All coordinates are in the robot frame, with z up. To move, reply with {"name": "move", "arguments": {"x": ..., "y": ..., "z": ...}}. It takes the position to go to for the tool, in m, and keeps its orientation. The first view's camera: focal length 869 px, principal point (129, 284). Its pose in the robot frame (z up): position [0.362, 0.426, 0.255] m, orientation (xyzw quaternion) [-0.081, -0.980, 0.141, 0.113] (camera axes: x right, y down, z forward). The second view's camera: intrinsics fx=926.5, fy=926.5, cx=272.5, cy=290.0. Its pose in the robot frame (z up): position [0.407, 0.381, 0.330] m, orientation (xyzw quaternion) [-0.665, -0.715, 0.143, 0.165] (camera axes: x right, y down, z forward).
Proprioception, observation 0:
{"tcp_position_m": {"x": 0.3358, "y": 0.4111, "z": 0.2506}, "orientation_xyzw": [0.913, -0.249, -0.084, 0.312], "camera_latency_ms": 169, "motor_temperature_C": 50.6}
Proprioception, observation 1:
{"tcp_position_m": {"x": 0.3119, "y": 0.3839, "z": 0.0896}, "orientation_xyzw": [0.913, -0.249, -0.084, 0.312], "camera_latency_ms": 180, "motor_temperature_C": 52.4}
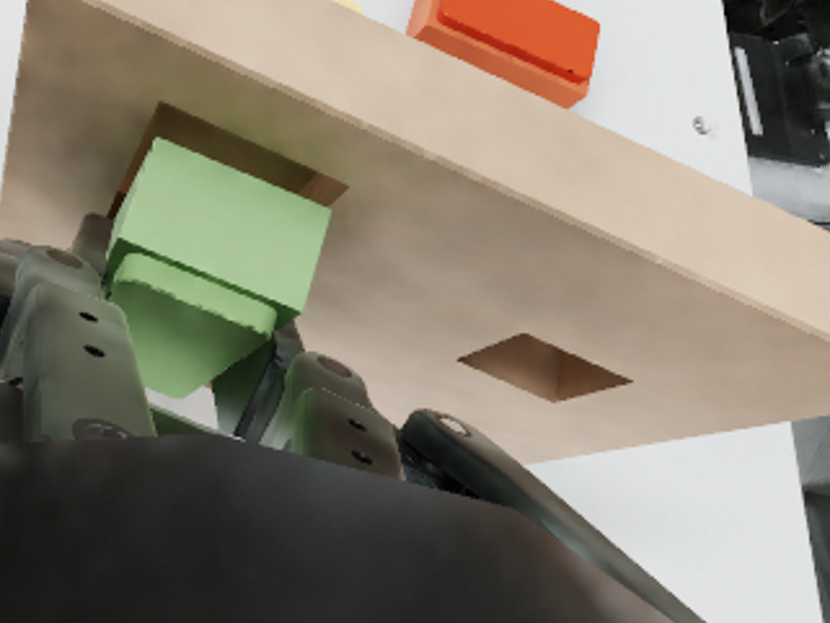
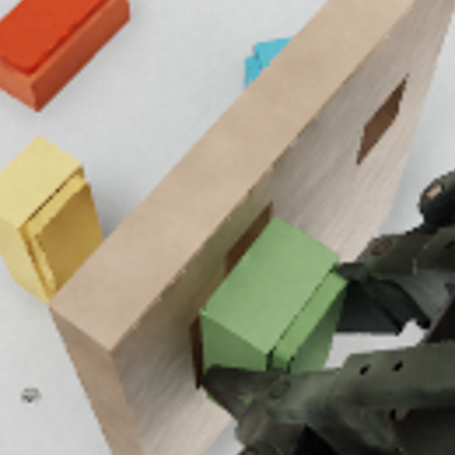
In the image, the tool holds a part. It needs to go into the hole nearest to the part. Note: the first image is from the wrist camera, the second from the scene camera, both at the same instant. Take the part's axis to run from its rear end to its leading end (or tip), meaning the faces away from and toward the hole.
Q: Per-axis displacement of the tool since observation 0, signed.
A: {"x": -0.0239, "y": -0.0272, "z": -0.1610}
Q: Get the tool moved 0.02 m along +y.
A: {"name": "move", "arguments": {"x": 0.3119, "y": 0.4039, "z": 0.0896}}
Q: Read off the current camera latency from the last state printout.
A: 180 ms
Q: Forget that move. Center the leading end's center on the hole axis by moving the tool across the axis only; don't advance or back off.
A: {"name": "move", "arguments": {"x": 0.3128, "y": 0.3833, "z": 0.0958}}
